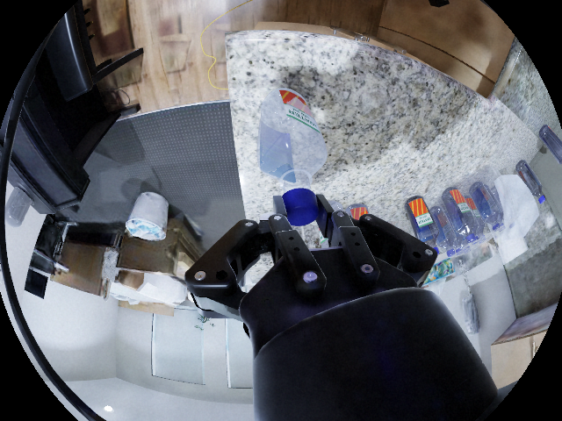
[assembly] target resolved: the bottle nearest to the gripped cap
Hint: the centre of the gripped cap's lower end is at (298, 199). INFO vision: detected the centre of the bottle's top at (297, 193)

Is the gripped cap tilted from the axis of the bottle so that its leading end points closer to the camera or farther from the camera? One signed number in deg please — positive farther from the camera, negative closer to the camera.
4

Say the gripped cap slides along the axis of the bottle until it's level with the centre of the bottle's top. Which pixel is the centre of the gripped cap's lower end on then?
(296, 192)

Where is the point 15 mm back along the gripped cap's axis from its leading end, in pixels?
(300, 214)

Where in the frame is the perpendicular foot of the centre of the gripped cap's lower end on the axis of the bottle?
(298, 201)

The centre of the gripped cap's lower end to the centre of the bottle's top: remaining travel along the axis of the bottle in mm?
8.2 mm

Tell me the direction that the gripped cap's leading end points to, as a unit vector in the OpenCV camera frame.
[-0.08, -0.79, 0.60]

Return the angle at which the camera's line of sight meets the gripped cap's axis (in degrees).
51°

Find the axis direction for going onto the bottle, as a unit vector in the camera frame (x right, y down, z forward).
[-0.07, -0.83, 0.55]
